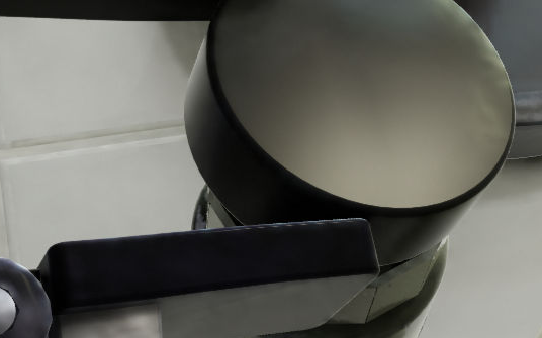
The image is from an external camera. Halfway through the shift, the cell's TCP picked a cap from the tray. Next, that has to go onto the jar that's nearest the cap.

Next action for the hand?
Tilt the cap's rear end 10 degrees left and 2 degrees toward the camera, pivoting on its bottom. Shift the cap 1.5 mm right and 1.1 mm away from the camera. Then push it straight on.
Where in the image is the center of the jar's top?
[335, 179]
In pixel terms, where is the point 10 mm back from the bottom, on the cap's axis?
[359, 89]
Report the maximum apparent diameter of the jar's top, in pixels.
251
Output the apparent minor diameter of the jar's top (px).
205
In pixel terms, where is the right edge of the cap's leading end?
[478, 181]
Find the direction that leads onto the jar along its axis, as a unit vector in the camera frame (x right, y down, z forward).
[-0.21, 0.62, 0.76]
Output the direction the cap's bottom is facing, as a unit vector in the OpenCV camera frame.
[-0.39, 0.59, 0.71]
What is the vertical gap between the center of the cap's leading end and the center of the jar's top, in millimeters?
13.0
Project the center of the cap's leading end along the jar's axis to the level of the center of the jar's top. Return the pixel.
[324, 182]
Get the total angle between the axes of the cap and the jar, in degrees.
11
